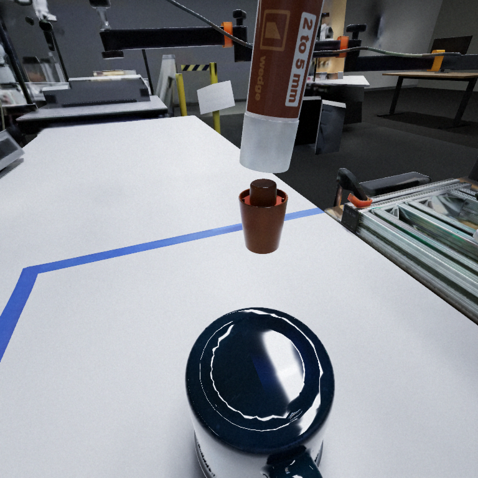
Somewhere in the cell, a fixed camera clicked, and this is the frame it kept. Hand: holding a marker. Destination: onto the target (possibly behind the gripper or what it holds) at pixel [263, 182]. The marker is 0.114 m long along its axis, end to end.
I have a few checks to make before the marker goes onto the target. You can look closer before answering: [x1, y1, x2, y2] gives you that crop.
[210, 40, 400, 230]
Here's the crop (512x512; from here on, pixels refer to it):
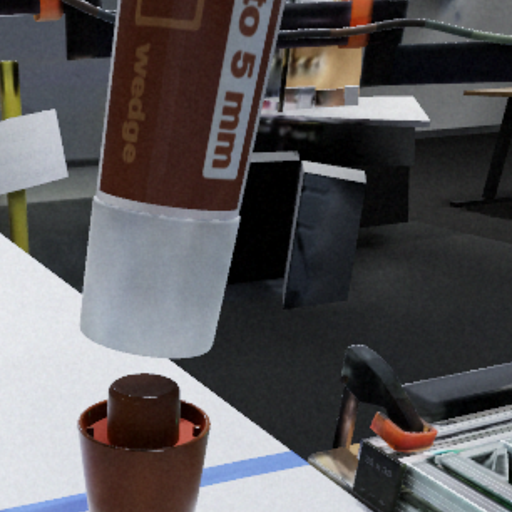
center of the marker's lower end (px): (145, 336)
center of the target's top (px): (144, 384)
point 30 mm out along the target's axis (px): (149, 137)
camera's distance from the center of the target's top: 10.0 cm
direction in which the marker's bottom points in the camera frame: [-0.11, 0.83, 0.55]
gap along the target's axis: 7 mm
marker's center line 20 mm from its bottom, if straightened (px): (148, 166)
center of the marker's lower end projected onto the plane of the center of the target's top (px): (144, 386)
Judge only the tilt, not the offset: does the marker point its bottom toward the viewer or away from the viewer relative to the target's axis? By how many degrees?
1.8° toward
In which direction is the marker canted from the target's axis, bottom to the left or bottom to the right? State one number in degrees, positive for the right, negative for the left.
-8.1
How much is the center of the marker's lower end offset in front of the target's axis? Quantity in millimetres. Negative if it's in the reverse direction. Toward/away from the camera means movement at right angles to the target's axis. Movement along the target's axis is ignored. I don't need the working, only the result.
0
